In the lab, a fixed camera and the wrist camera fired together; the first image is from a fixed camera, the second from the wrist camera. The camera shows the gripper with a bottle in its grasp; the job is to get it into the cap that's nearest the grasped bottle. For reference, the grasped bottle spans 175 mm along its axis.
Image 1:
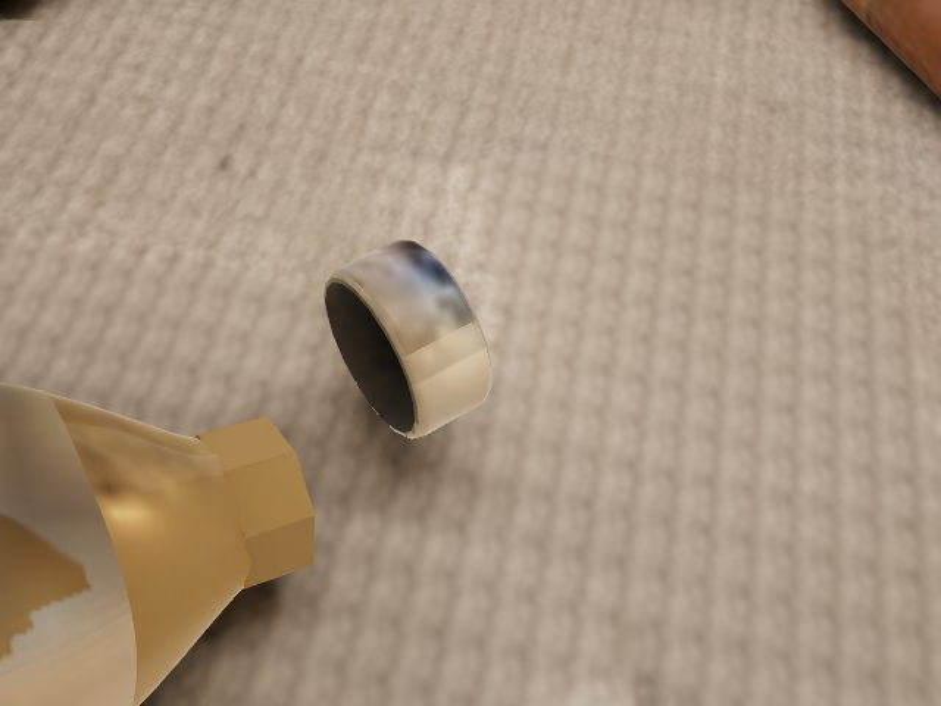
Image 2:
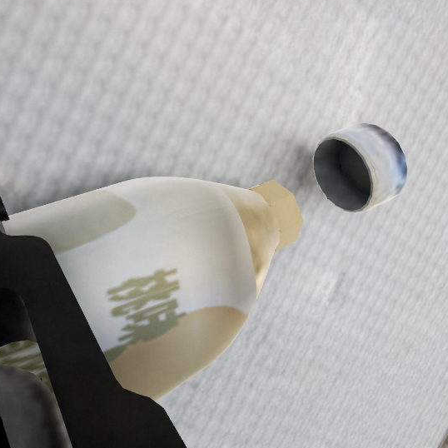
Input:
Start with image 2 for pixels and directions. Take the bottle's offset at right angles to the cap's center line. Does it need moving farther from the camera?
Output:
No.
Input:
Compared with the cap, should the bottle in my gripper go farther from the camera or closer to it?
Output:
It should go closer to the camera.
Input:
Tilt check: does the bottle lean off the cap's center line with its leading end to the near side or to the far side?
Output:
Far side
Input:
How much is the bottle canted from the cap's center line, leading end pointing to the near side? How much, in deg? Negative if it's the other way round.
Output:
-14.8
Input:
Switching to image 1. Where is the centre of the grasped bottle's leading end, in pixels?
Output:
[280, 493]
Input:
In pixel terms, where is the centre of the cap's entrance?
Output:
[369, 358]
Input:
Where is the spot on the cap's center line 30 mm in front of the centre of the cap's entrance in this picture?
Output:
[226, 432]
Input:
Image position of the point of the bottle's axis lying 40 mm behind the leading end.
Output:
[61, 562]
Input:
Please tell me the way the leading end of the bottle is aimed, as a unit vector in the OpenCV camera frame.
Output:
[0.83, -0.22, 0.51]
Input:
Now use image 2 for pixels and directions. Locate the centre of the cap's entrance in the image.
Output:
[339, 175]
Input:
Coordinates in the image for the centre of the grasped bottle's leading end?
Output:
[276, 211]
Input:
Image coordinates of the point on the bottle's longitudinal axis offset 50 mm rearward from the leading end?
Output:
[180, 255]
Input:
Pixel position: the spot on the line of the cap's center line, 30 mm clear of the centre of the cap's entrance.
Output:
[278, 201]
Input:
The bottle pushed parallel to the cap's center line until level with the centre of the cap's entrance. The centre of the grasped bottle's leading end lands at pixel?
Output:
[323, 191]
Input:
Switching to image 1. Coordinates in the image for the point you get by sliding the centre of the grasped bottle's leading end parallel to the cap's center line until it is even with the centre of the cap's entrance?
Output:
[396, 429]
